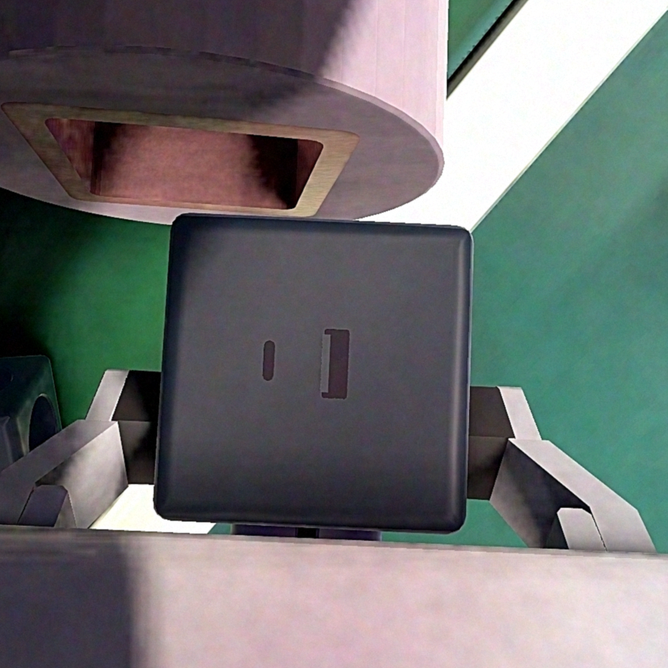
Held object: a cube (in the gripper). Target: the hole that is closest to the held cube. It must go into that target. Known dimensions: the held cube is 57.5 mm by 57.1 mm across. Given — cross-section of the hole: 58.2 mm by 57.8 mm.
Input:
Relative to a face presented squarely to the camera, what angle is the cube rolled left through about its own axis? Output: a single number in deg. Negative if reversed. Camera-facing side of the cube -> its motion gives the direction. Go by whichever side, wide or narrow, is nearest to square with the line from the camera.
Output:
-1
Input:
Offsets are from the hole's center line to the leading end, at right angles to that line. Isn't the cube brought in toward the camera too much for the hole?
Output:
Yes
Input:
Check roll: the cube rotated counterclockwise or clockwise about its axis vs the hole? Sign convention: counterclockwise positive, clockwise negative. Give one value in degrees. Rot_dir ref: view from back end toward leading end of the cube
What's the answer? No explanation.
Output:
8
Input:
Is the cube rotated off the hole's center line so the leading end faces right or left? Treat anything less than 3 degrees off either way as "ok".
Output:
ok
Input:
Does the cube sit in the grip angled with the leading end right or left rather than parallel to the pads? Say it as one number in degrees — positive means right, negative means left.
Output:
0
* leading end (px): (319, 243)
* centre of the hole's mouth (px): (191, 172)
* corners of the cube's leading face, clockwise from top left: (176, 206), (470, 219), (419, 268), (214, 259)
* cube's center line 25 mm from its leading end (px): (314, 353)
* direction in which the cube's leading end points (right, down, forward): [0.05, -1.00, 0.08]
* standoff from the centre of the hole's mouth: 19.0 mm
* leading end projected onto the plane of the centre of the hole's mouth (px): (322, 161)
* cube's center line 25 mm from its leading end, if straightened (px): (315, 353)
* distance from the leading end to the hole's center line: 34.2 mm
